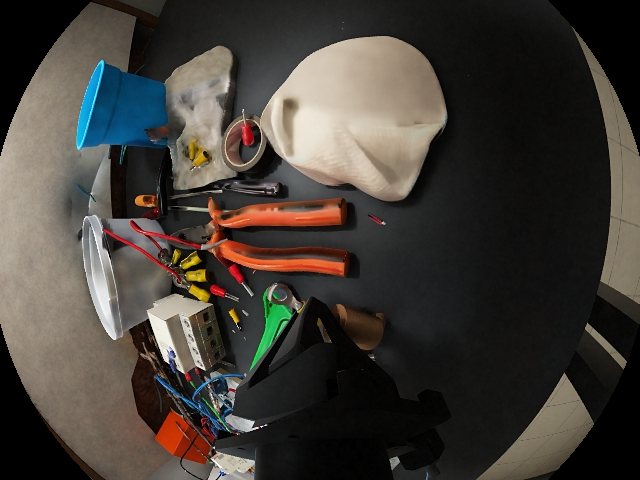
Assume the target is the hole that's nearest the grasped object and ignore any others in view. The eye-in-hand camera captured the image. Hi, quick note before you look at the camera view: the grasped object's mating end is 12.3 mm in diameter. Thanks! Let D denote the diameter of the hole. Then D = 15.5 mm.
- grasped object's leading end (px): (321, 318)
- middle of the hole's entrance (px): (333, 322)
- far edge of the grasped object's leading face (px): (317, 316)
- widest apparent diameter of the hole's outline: 21 px
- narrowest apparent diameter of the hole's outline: 11 px
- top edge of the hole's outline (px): (336, 312)
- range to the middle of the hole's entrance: 16.9 cm
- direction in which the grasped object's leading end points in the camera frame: [0.76, 0.56, 0.32]
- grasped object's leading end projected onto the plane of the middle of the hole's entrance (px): (332, 321)
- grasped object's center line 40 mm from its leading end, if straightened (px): (270, 300)
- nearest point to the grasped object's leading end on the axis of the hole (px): (323, 319)

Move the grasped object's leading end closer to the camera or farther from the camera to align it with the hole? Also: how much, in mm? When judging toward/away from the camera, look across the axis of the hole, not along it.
closer, 2.7 mm

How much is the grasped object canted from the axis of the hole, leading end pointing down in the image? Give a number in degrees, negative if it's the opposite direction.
9.2

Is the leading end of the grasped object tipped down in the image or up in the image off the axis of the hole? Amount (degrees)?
down, 9.2°
